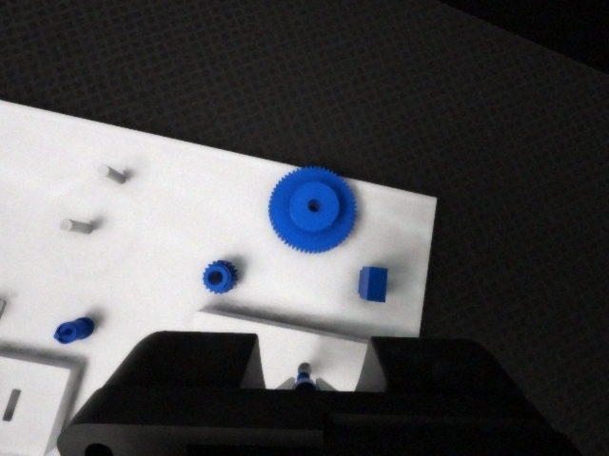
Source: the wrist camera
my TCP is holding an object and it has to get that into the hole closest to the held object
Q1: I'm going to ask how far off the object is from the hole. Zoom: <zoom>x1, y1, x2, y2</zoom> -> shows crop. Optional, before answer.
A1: <zoom>240, 350, 340, 450</zoom>
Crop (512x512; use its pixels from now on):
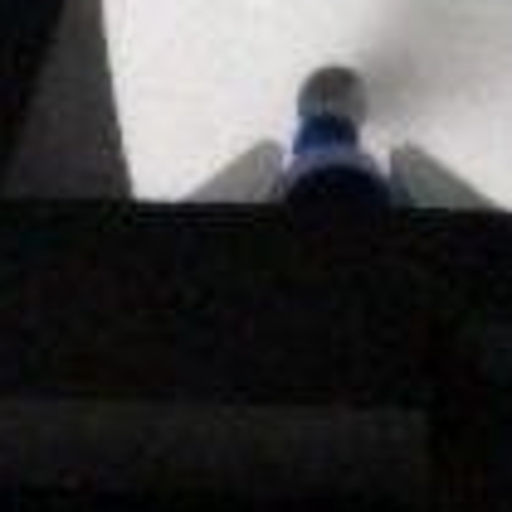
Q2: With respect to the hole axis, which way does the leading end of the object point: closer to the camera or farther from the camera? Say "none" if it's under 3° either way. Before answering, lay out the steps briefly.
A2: Leading end at (325, 148)
10 mm back along its center line: (329, 175)
If it were straight, that would be at (332, 185)
The difference has a component of 9.8 px closer to the camera
At about 9.55 px/mm, that's 9.8 / 9.55 = 1.0 mm
Its rear end leans asin(1.0 / 10) = 6° that way, so its leading end points farther from the camera
Answer: Farther
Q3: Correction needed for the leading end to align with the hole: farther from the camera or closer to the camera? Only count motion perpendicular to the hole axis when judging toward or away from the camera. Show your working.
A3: Leading end at (325, 148), hole at (334, 104)
Gap along the axis ≈ 7.3 mm
Pushed straight in, it lands at (321, 124)
Its miss has a component of 16.7 px farther from the camera
Scale that way ≈ 8.54 px/mm
Offset = 16.7 / 8.54 = 2.0 mm
Answer: Closer
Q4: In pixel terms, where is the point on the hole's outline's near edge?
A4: (327, 66)
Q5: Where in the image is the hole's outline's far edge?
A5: (342, 142)
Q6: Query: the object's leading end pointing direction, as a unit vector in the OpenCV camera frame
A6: [-0.05, 0.24, 0.97]
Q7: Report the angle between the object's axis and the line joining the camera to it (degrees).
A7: 15°
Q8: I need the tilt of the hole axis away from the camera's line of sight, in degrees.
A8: 20°
